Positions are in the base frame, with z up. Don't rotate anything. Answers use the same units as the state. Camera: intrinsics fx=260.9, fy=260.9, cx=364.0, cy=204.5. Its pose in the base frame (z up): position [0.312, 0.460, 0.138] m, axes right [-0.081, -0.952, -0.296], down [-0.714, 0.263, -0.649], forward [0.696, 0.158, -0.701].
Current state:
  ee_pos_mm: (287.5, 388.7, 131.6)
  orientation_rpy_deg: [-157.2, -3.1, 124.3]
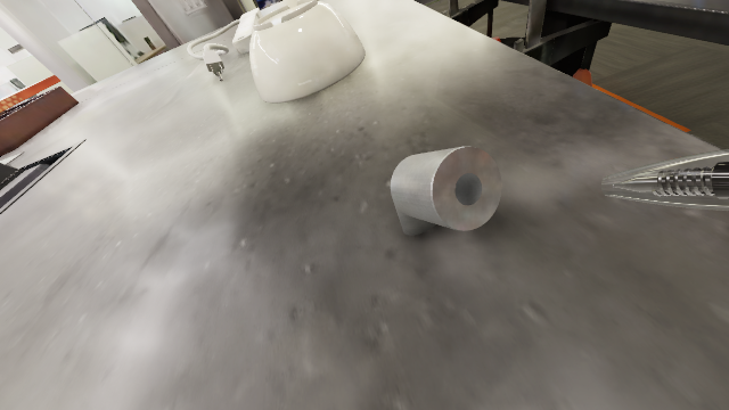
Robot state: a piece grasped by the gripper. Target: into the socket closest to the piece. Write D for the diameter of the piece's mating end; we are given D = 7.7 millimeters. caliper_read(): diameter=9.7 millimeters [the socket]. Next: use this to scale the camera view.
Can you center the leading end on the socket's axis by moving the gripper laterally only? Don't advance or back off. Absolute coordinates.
(286.3, 388.4, 129.5)
